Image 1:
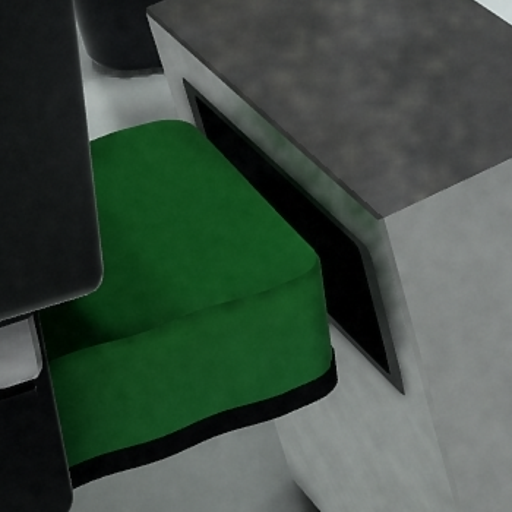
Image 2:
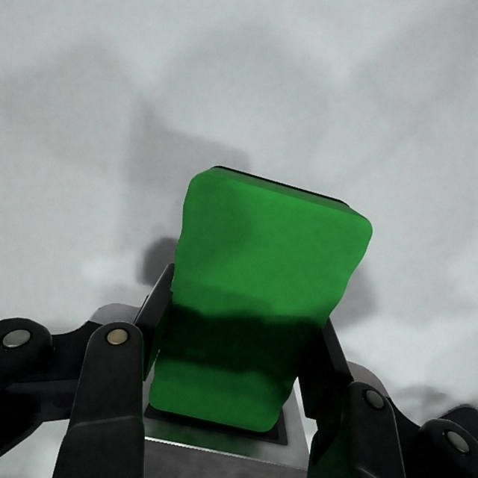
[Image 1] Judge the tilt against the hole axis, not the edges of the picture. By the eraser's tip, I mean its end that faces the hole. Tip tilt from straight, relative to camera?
2° away from the camera.
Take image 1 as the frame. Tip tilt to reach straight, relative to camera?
2° toward the camera.
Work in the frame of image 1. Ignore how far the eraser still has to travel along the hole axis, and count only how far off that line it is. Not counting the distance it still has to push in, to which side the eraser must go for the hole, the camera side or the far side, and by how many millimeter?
To the far side, 5 mm.
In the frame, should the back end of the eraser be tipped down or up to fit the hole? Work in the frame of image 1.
down
